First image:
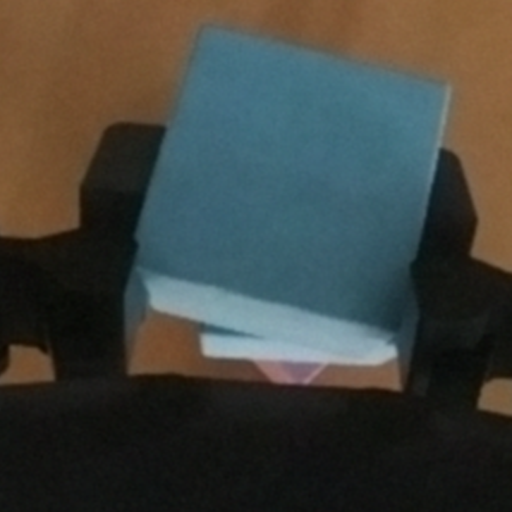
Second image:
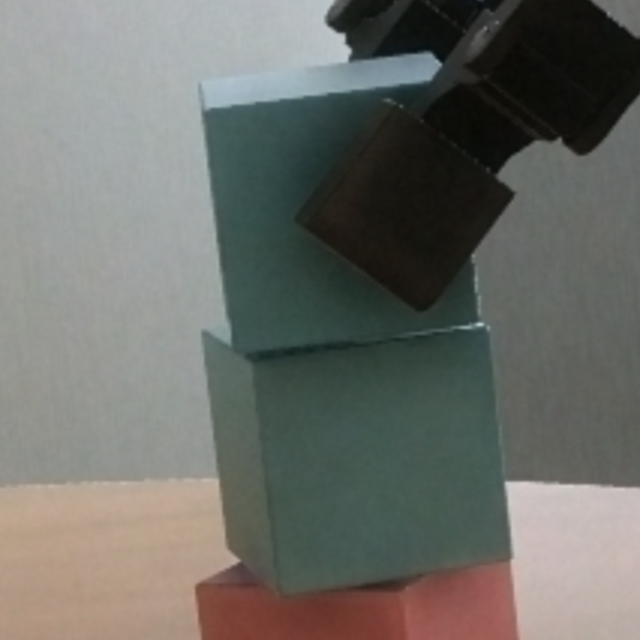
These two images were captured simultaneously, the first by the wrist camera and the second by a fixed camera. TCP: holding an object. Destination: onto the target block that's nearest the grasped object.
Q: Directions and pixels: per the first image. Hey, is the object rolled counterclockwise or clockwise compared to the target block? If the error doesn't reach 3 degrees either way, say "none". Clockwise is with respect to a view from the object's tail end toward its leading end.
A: Clockwise
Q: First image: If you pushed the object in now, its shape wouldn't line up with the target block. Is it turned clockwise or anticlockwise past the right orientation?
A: It's turned clockwise past it.
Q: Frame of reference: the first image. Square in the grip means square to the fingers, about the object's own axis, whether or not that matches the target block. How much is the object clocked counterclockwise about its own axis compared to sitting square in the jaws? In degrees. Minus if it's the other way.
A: -10.0
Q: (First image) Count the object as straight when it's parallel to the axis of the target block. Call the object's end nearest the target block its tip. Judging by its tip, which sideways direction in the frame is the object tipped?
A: Right
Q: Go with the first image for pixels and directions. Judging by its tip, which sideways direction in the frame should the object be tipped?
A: Left
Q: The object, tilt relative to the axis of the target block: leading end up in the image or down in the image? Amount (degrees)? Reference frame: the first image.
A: 0.4 degrees down
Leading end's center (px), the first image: x=283, y=233
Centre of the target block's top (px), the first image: x=313, y=237
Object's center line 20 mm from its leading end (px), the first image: x=290, y=195
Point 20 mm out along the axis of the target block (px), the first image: x=330, y=201
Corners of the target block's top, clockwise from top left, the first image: x=213, y=129, x=418, y=144, x=416, y=347, x=199, y=336
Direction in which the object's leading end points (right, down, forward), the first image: [-0.08, 0.31, 0.95]
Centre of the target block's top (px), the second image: x=340, y=326
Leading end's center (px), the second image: x=348, y=317
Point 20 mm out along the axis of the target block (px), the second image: x=322, y=170
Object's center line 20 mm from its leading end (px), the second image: x=330, y=159
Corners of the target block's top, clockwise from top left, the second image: x=198, y=328, x=422, y=294, x=491, y=323, x=251, y=361
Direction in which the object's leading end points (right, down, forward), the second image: [0.13, 0.97, 0.21]
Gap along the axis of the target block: 1.7 mm
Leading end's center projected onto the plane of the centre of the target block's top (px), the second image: x=350, y=330
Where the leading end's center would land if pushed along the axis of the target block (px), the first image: x=282, y=236
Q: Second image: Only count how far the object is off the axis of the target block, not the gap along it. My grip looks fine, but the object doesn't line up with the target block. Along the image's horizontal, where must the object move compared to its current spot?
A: To the left of it.
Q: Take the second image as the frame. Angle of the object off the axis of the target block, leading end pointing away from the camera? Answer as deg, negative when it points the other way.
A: +1.9
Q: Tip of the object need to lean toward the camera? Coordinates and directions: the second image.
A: Yes
